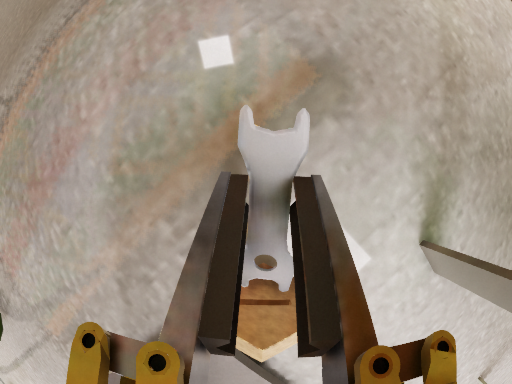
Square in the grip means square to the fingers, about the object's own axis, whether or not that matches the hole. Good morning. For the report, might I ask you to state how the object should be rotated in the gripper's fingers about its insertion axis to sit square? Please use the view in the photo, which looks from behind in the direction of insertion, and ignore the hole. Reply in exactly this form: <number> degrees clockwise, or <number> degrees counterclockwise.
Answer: 6.2 degrees counterclockwise

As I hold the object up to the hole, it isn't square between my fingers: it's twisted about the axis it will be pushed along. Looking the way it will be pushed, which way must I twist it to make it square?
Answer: Counterclockwise

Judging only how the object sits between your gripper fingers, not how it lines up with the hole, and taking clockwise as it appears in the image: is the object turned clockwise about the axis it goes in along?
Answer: Yes

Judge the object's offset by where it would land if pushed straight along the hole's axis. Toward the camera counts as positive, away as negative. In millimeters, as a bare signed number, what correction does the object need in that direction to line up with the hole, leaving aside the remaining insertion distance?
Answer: 8.4

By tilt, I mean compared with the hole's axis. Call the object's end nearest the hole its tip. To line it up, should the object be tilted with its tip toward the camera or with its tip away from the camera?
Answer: Tilt it 8.4° with its tip away from the camera.

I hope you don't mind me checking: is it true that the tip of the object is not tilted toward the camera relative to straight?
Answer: No

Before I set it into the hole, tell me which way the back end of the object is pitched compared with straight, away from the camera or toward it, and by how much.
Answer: Away from the camera by 8.4°

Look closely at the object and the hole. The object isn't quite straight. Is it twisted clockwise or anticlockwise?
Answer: clockwise

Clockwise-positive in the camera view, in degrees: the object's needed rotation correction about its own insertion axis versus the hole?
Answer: -7.4°
